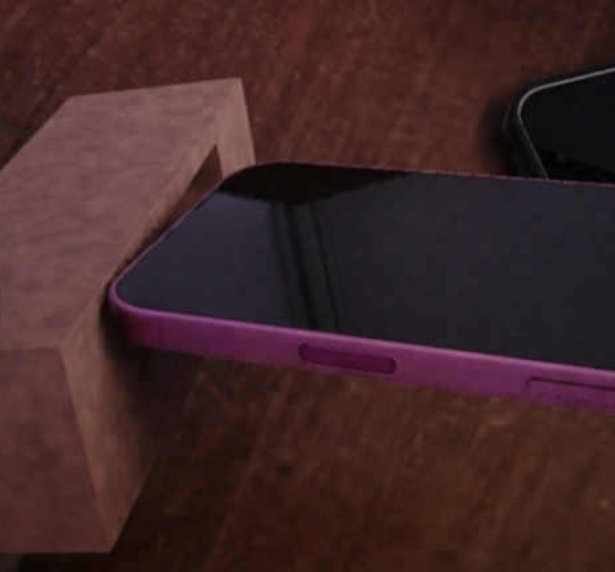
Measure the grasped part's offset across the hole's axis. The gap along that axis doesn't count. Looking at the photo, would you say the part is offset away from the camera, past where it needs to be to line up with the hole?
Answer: No
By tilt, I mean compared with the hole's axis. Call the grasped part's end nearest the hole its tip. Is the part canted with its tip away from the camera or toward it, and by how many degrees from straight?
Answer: Tip away from the camera, 10°
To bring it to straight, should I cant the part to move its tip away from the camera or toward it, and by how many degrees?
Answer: Tip toward the camera, 10°
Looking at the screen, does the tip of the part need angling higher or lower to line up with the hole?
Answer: Lower
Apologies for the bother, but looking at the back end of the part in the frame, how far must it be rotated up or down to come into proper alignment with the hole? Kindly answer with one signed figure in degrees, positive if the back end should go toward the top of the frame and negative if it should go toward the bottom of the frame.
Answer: +9°
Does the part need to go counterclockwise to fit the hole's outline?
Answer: No
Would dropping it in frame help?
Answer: No
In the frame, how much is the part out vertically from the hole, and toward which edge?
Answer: 3.4 mm, toward the bottom edge
